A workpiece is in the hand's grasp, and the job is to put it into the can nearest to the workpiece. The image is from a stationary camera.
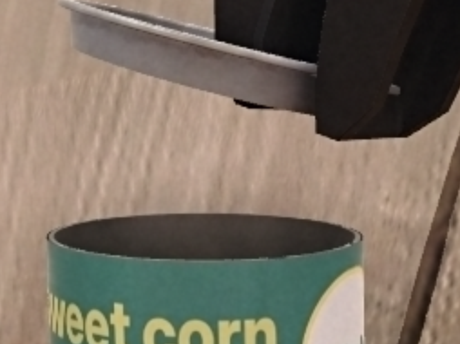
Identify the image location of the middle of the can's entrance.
(201,234)
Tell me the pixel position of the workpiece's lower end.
(213,79)
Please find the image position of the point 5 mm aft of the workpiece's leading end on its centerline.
(220,54)
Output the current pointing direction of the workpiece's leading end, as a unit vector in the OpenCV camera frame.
[-0.24, 0.96, 0.18]
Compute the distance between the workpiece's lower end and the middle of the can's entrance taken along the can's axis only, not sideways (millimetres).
32.2
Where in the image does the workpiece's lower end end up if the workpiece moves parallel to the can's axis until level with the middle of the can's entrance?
(216,240)
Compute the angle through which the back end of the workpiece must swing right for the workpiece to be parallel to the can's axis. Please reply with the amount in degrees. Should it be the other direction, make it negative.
-16
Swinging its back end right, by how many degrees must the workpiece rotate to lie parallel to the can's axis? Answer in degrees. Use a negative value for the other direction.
-16
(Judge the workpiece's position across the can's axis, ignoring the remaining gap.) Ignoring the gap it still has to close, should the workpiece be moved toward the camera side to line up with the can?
No
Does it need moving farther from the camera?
Yes.
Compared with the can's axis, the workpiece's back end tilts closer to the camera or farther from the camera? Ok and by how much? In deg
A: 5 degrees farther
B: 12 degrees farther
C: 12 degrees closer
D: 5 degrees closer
D
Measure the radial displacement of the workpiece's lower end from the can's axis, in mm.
8.2
